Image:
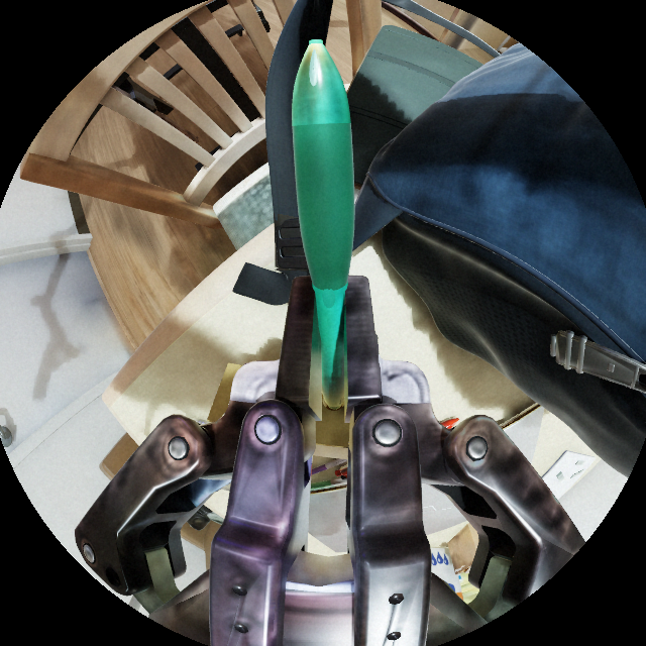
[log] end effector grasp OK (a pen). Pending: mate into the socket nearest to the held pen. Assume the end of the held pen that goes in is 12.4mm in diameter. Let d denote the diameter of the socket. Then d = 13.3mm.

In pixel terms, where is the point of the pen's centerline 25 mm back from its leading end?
(333, 384)

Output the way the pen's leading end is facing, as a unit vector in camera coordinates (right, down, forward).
[0.05, 0.66, 0.75]

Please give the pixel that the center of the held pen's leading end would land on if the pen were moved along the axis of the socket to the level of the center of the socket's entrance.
(334, 405)

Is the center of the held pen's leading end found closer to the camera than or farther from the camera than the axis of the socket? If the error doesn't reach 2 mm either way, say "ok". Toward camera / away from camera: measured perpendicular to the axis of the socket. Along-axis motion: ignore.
Closer

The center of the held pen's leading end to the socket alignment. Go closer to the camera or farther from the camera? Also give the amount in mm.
3.7 mm farther

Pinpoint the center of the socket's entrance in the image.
(334, 400)

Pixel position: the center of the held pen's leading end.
(334, 403)

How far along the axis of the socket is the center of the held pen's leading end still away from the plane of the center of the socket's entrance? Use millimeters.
3.7 mm

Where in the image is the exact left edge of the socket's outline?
(322, 400)
